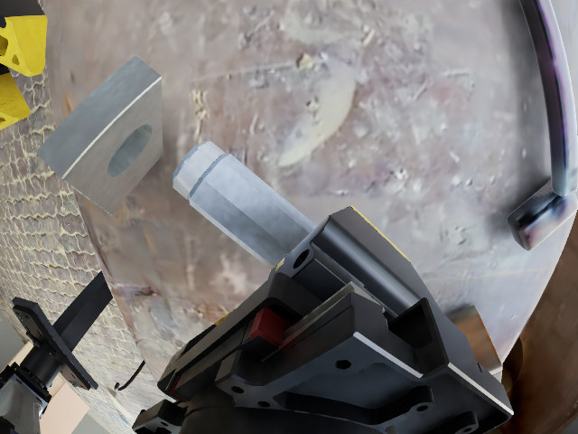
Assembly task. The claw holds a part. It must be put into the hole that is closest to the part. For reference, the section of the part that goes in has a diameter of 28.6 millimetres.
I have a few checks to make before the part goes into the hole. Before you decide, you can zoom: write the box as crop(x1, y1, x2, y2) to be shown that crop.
crop(20, 0, 330, 310)
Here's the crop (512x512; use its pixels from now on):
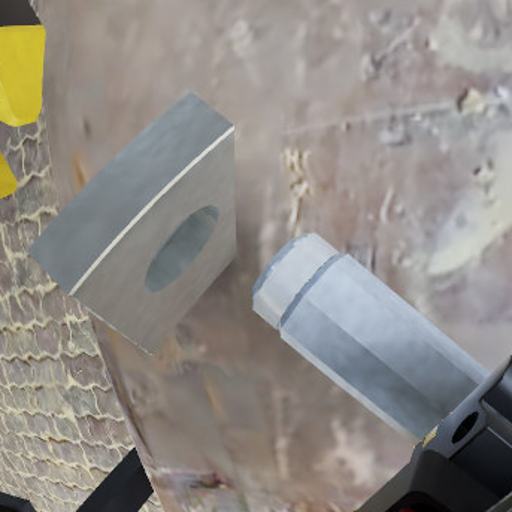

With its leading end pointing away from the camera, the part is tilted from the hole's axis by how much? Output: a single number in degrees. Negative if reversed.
+4

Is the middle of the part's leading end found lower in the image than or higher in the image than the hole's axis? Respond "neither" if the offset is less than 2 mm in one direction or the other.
Higher
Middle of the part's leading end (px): [277, 265]
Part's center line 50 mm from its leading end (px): [408, 374]
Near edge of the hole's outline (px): [165, 238]
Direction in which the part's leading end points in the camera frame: [-0.76, -0.63, -0.17]
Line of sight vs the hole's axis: 71°

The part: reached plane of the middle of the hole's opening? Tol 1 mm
No
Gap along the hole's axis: 27.0 mm
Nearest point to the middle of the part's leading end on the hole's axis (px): [247, 305]
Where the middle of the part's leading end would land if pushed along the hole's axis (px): [212, 210]
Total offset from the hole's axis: 14.6 mm
